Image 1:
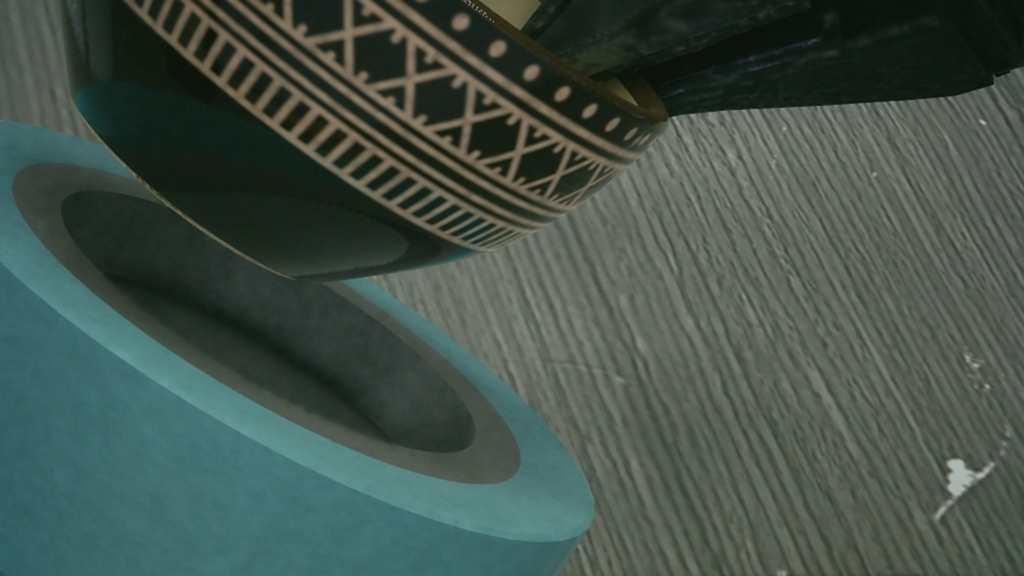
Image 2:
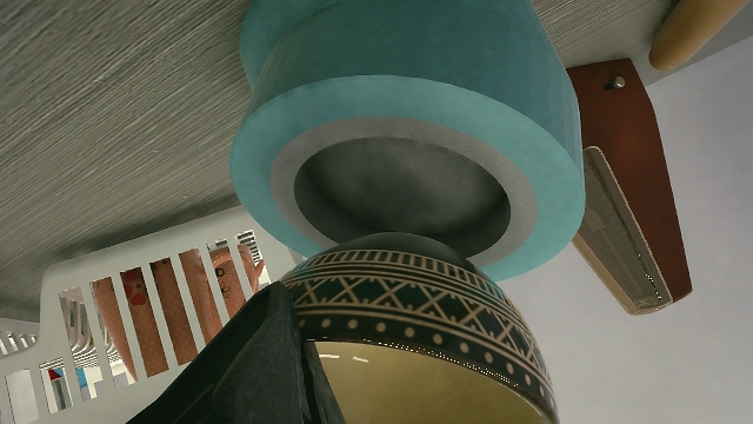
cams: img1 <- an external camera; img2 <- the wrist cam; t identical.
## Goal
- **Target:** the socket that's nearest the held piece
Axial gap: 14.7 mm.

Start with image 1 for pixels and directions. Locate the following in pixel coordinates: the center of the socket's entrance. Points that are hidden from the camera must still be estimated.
[272, 317]

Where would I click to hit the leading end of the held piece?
[195, 186]

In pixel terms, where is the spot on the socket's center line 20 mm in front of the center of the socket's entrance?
[329, 222]

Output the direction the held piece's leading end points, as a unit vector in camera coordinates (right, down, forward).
[-0.62, 0.76, 0.17]

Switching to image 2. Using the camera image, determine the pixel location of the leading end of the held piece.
[405, 274]

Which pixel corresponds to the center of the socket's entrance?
[399, 210]

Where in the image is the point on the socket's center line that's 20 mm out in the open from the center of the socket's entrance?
[392, 255]

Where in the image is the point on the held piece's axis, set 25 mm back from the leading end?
[396, 328]

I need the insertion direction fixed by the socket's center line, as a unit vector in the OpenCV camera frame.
[0.16, -0.82, 0.55]

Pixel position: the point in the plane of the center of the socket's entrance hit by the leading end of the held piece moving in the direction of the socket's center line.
[410, 242]

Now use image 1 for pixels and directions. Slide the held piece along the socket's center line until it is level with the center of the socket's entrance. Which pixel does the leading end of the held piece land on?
[154, 257]

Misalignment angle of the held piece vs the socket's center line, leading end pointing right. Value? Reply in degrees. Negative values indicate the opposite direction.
-8

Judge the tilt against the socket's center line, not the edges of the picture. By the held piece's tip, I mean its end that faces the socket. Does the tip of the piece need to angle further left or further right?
Further right

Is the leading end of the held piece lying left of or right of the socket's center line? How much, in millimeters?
left, 23 mm

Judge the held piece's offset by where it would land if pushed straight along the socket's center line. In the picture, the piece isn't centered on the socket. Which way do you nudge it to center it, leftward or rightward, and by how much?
Rightward, 23 mm

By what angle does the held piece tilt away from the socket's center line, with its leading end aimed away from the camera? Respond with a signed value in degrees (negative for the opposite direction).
-1

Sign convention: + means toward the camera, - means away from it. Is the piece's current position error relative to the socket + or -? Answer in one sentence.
The error is +.

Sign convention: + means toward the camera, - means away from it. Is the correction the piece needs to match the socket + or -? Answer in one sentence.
The correction is -.

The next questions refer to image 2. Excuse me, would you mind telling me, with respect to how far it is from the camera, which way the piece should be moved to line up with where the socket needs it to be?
Nearer the camera
